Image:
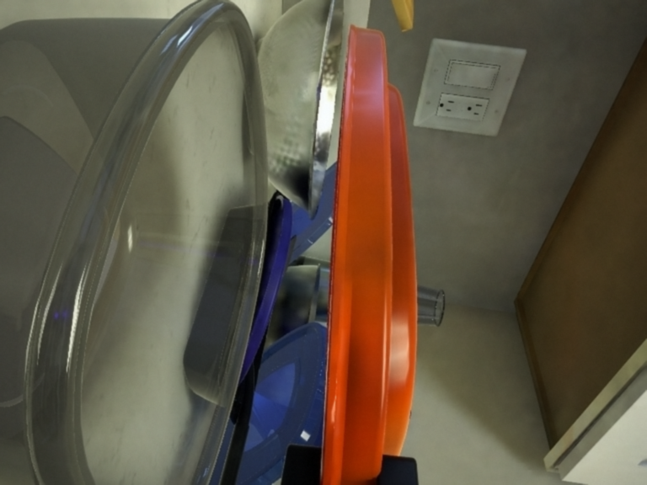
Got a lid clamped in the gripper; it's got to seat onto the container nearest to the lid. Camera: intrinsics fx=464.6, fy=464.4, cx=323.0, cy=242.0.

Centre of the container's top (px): (219, 283)
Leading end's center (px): (328, 295)
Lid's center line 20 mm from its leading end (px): (383, 298)
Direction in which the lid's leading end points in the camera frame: [-1.00, -0.06, 0.02]
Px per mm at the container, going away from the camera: 0.7
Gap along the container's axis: 40.5 mm
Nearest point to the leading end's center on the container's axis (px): (328, 298)
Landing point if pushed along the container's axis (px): (220, 279)
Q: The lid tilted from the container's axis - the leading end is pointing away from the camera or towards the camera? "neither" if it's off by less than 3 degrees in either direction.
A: neither
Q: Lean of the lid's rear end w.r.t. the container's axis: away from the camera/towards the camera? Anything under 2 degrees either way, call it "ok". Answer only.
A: ok
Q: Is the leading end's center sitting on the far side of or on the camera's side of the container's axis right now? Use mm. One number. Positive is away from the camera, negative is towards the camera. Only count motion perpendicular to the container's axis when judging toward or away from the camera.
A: +0.2
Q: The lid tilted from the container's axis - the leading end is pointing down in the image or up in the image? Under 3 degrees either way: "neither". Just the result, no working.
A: Down
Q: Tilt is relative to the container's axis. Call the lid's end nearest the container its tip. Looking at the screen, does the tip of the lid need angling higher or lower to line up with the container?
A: Higher
